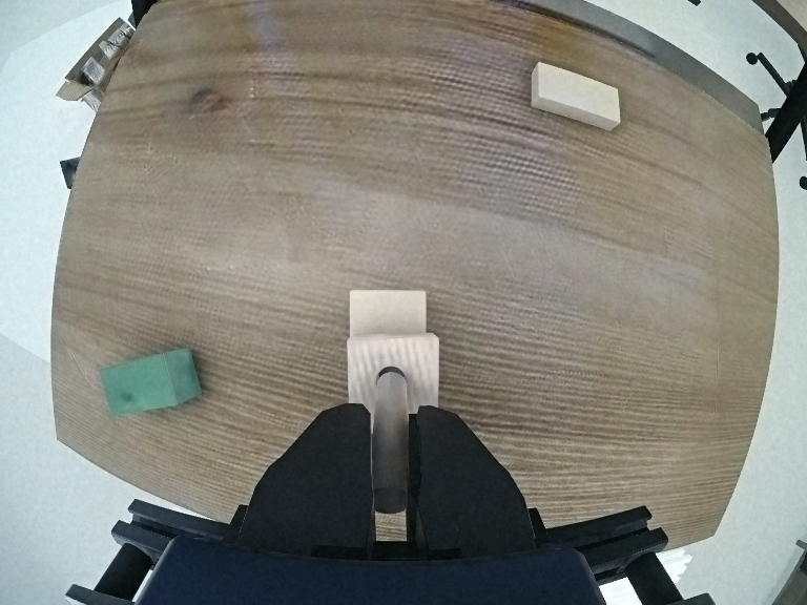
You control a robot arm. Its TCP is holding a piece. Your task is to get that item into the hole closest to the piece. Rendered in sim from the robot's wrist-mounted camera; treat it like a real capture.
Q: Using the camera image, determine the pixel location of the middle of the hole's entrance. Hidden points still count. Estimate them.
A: (391, 380)
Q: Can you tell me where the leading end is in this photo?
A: (391, 384)
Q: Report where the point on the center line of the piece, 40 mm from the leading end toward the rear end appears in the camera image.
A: (389, 475)
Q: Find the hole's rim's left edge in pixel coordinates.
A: (376, 380)
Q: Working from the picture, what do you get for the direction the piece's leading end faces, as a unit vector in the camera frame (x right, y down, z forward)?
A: [-0.01, -0.31, 0.95]
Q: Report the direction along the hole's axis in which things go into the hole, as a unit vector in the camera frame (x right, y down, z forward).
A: [-0.01, 0.00, 1.00]
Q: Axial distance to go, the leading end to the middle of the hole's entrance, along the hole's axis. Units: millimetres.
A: Hard to tell from nearly end-on: probably 0 to 9 mm. A look from the side would settle it.
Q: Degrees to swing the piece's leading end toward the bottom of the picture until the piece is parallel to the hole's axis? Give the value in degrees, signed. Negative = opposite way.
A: 18
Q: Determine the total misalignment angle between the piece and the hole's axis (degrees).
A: 18°
